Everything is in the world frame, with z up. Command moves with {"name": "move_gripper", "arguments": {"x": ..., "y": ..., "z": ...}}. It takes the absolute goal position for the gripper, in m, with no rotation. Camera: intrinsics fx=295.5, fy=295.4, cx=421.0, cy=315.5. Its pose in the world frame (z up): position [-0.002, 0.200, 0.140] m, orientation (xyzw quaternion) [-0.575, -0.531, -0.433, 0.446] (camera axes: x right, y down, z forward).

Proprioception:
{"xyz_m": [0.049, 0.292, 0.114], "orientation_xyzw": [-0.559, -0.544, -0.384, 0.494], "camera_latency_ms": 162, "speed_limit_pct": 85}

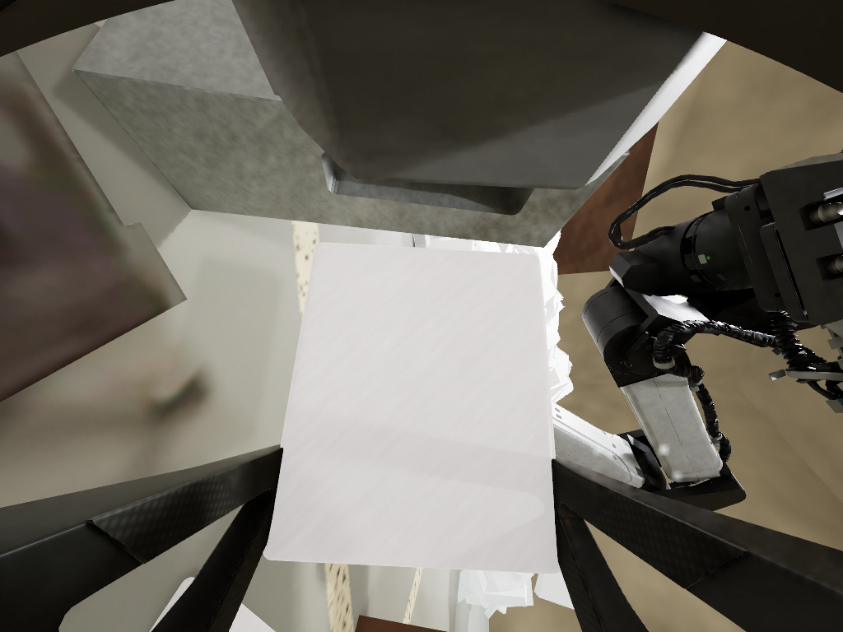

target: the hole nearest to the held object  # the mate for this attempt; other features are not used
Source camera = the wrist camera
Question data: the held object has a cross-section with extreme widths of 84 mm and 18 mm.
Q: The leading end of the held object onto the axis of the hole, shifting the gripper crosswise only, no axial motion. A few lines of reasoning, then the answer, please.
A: Now at [0.049, 0.292, 0.114]
Move by [-0.001, -0.002, 0.001]
x: 0.049 - 0.001 = 0.048
y: 0.292 - 0.002 = 0.290
z: 0.114 + 0.001 = 0.115
Answer: {"name": "move_gripper", "arguments": {"x": 0.048, "y": 0.290, "z": 0.115}}
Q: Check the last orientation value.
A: [-0.559, -0.544, -0.384, 0.494]
